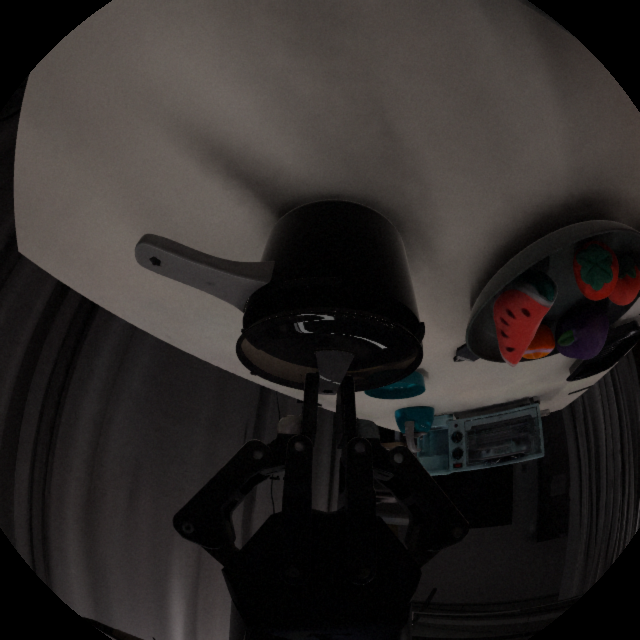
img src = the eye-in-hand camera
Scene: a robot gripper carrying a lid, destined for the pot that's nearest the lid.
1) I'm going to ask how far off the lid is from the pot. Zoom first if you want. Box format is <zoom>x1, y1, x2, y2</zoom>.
<zoom>130, 140, 460, 470</zoom>
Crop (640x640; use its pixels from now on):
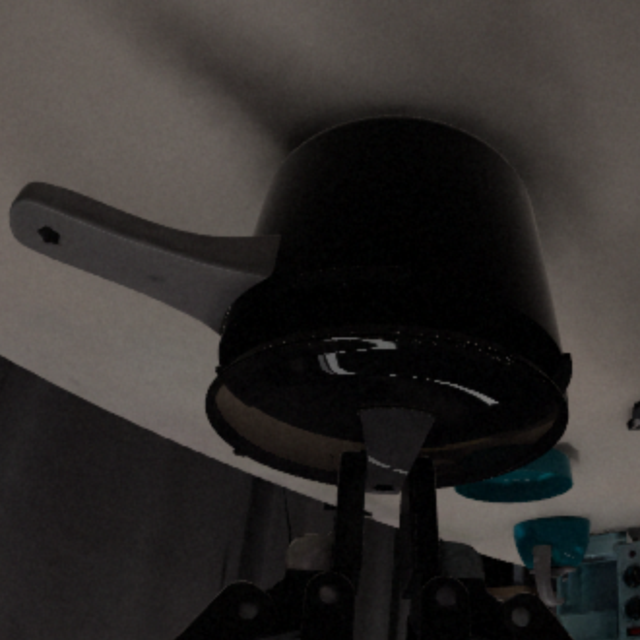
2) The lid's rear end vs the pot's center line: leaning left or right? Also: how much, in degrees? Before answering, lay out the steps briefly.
Leading end at [386, 423]
20 mm back along its center line: [383, 483]
If it were straight, that would be at [382, 484]
The difference has a component of 1.3 px right
At about 3.33 px/mm, that's 1.3 / 3.33 = 0.4 mm
Its rear end leans asin(0.4 / 20) = 1° that way, so its leading end points left
=> 1° right
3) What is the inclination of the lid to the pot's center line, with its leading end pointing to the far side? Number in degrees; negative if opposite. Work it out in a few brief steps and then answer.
If it were straight, the lid would be seen about 68° from end-on
It's seen about 66° from end-on
Its rear end leans 68 - 66 = 2° to the near side, so its leading end points to the far side
=> +2
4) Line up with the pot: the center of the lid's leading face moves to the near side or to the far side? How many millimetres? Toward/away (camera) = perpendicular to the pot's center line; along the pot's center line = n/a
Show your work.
Leading end at [386, 423], pot at [390, 388]
Gap along the axis ≈ 12.8 mm
Pushed straight on, it lands at [388, 387]
Its miss has a component of 0.6 px to the near side
Scale that way ≈ 1.36 px/mm
Offset = 0.6 / 1.36 = 0.4 mm
=> 0.4 mm to the far side
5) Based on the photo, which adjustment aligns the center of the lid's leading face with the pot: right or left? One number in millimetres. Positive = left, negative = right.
-0.5
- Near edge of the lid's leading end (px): [391, 323]
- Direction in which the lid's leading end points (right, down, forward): [0.05, -0.84, 0.54]
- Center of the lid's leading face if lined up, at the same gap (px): [387, 424]
